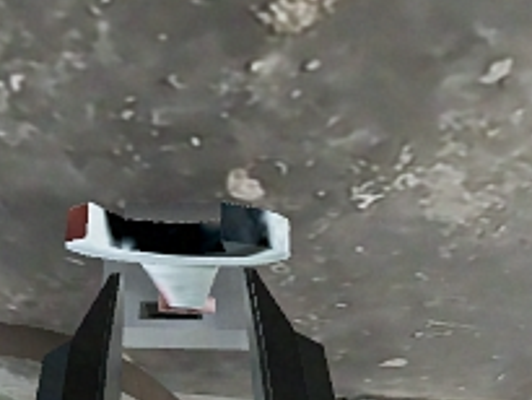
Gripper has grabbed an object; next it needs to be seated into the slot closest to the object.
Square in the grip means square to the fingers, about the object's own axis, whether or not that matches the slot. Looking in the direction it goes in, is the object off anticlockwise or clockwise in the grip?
clockwise
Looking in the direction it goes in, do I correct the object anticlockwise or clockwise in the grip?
anticlockwise
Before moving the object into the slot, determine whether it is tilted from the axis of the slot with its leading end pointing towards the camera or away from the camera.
away
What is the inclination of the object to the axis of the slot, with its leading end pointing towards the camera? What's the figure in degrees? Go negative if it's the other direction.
-12.9
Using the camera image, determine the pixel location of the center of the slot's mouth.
(171, 311)
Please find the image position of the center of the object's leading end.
(187, 305)
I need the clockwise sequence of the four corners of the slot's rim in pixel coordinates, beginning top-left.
(144, 303), (198, 304), (198, 319), (143, 317)
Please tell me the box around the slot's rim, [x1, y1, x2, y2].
[143, 303, 198, 319]
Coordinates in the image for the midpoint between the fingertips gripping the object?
(183, 278)
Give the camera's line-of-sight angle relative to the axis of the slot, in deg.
15.5°
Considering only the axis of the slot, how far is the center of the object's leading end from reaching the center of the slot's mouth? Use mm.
Hard to tell from this far: about 0 to 21 mm. A closer look would settle it.
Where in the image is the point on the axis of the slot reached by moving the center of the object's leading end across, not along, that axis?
(170, 308)
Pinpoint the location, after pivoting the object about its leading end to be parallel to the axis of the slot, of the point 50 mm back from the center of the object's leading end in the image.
(179, 269)
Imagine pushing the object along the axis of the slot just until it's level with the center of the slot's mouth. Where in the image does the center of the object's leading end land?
(187, 308)
